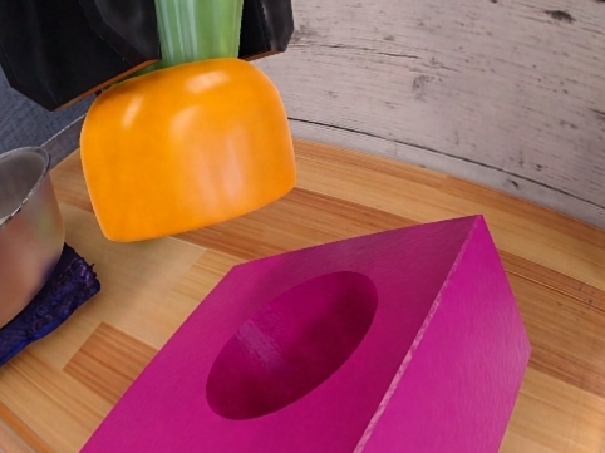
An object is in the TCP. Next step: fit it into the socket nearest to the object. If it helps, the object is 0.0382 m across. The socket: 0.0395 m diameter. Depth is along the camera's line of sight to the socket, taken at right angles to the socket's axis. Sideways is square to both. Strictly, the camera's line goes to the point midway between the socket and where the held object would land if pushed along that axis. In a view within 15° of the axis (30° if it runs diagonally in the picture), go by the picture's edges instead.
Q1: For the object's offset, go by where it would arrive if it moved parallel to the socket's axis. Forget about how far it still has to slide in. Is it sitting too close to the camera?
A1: No

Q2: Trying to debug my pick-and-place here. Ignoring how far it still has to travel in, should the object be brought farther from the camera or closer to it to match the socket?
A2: Closer

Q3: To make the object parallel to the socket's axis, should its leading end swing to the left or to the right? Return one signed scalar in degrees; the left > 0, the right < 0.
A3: -22
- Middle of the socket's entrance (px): (286, 337)
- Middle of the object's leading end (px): (200, 206)
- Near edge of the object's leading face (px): (213, 226)
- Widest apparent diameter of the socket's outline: 205 px
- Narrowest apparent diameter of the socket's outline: 96 px
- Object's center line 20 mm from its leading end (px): (176, 103)
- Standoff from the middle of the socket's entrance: 28.4 mm
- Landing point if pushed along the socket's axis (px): (282, 315)
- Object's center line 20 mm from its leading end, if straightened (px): (137, 122)
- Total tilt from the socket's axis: 22°
